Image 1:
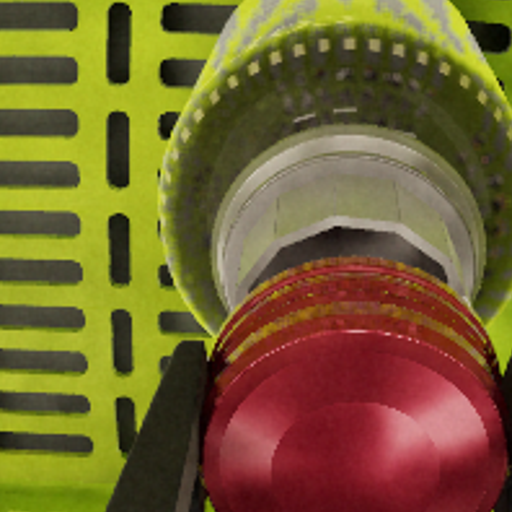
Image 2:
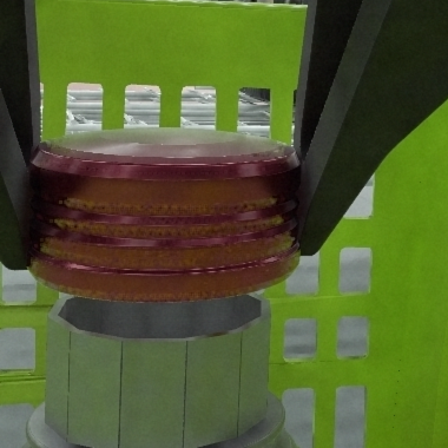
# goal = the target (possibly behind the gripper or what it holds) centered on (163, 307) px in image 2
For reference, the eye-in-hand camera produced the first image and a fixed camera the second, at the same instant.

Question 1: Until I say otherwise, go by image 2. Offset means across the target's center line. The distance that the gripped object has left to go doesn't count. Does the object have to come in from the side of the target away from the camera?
No

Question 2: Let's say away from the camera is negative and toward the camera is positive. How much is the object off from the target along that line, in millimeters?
+4.6 mm
